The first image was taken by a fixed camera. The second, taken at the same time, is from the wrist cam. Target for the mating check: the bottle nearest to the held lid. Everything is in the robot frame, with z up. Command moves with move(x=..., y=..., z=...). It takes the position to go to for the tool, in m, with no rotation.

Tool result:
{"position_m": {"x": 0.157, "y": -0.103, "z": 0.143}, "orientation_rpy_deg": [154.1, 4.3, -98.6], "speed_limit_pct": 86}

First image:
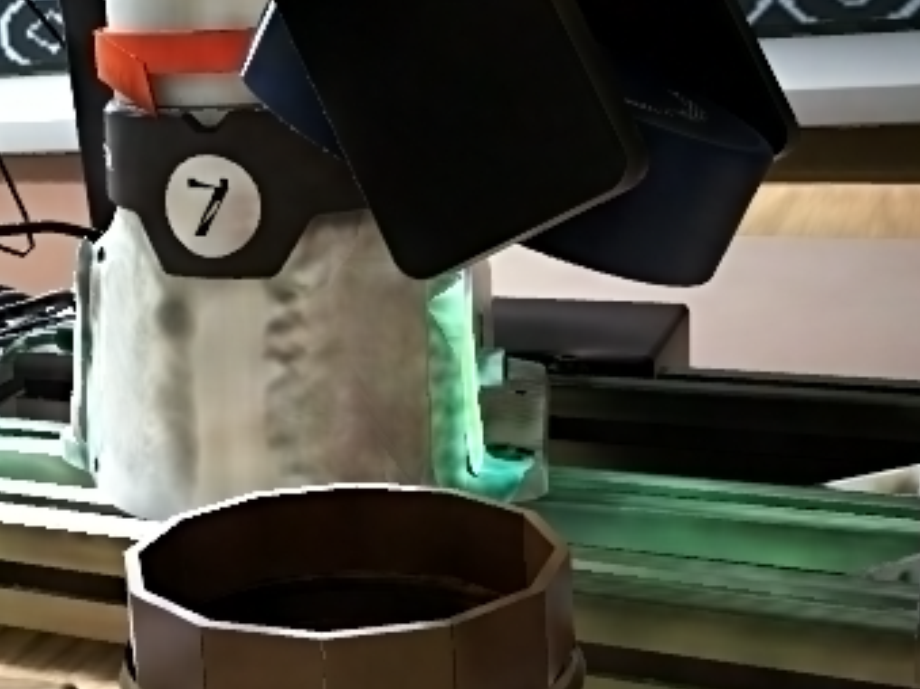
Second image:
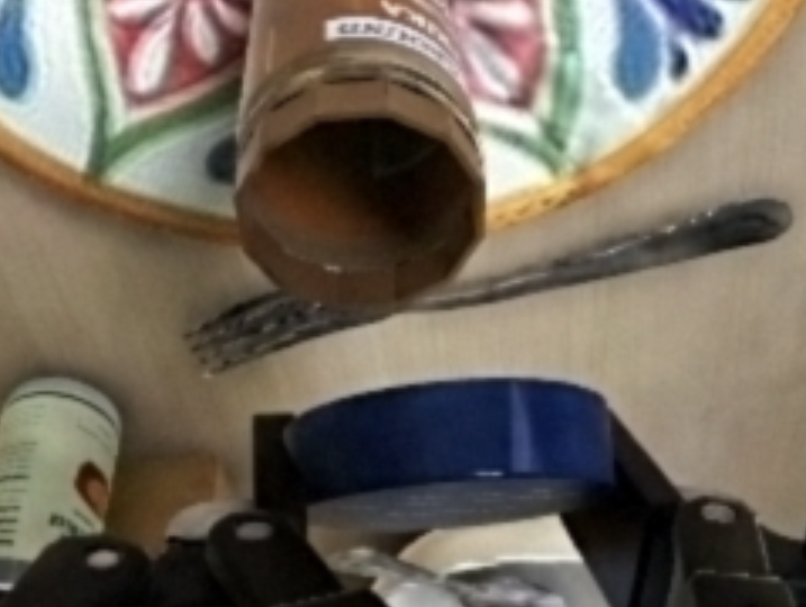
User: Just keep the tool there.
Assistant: move(x=0.157, y=-0.103, z=0.143)
